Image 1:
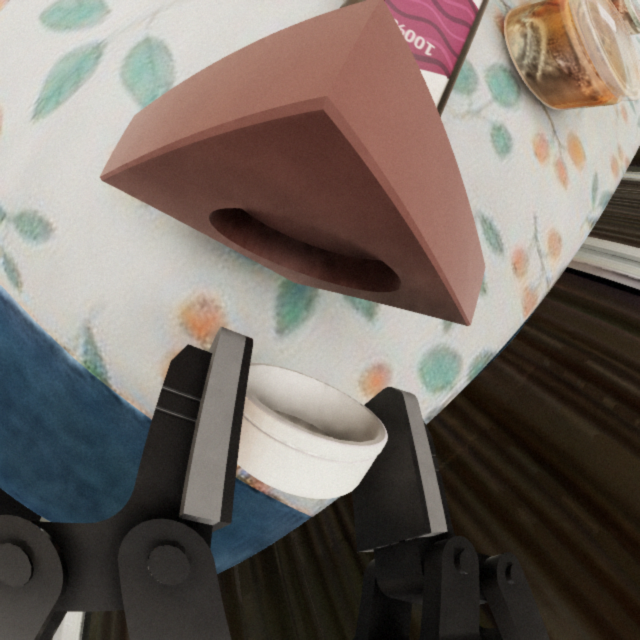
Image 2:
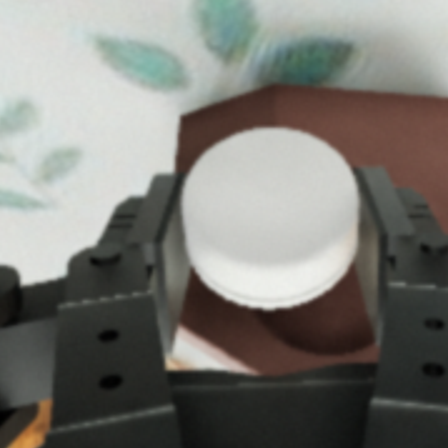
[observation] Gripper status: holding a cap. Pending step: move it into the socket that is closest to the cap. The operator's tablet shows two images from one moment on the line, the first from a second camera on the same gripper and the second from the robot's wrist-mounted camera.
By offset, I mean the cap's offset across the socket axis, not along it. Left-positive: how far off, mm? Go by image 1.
-12.4 mm
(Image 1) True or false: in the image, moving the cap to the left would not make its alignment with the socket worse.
True
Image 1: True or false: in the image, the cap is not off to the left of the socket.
True
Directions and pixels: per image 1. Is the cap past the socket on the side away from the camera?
Yes
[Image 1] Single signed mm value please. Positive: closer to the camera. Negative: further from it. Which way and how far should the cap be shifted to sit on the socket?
3.9
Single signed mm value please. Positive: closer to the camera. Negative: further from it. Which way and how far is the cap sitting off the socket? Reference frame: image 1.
-3.9
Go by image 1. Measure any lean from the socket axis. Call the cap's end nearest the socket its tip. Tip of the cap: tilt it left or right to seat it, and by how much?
Left by 4°
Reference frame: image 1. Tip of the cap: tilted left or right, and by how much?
Right by 4°
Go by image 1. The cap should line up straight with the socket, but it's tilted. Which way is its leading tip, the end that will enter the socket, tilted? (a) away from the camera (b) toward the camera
b
